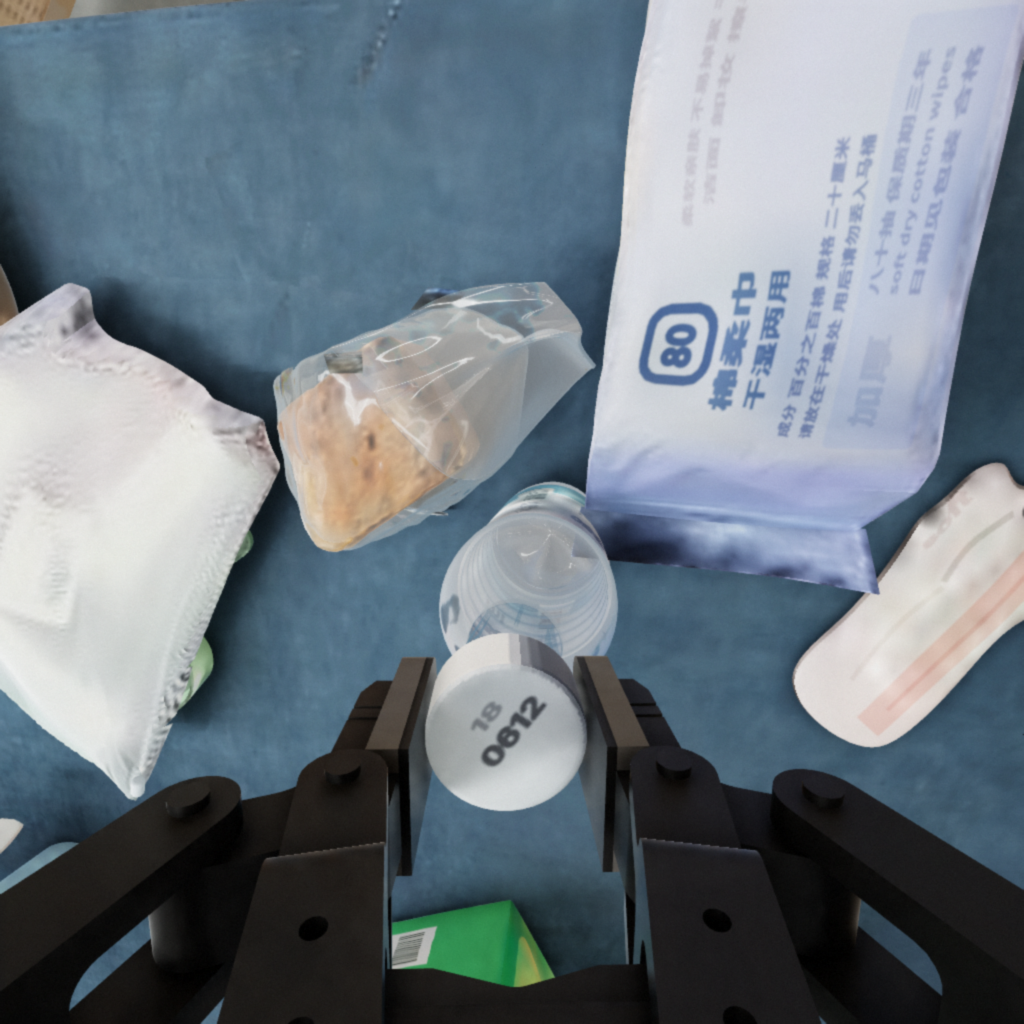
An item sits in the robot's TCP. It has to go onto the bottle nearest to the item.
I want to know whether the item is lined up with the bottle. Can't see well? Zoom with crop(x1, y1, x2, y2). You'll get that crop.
crop(300, 500, 610, 810)
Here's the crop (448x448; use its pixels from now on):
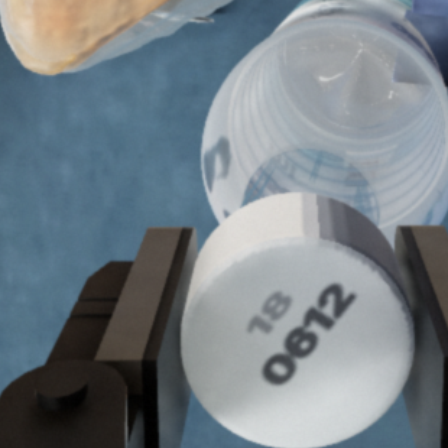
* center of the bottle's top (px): (300, 244)
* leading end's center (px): (296, 286)
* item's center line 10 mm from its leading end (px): (297, 324)
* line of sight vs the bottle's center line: 27°
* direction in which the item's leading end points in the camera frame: [-0.02, -0.19, 0.98]
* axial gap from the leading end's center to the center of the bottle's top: 21.4 mm
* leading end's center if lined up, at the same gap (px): (278, 310)
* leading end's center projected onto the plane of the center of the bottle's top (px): (315, 224)
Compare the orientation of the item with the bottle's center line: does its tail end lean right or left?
right
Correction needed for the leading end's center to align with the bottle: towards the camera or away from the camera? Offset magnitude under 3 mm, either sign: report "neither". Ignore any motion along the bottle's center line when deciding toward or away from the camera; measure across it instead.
away
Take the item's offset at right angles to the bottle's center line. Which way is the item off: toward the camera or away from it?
Toward the camera, 4.5 mm.
